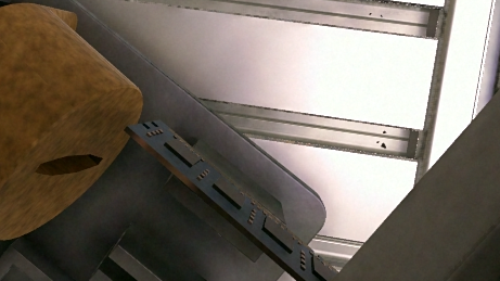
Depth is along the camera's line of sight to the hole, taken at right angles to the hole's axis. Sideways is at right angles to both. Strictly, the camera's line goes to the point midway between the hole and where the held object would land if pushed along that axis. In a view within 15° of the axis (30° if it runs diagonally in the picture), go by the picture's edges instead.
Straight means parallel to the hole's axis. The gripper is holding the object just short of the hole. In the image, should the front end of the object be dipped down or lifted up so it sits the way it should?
up
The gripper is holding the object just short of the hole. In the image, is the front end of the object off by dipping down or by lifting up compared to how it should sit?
down
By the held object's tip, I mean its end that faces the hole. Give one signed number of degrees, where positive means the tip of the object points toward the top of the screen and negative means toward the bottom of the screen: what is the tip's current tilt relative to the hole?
-2.0
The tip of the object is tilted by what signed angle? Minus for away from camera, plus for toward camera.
+6.5°
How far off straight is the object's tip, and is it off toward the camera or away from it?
6.5°, toward the camera
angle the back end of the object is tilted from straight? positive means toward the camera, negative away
-6.5°
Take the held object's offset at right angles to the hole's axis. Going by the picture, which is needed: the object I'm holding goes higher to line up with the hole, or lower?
lower
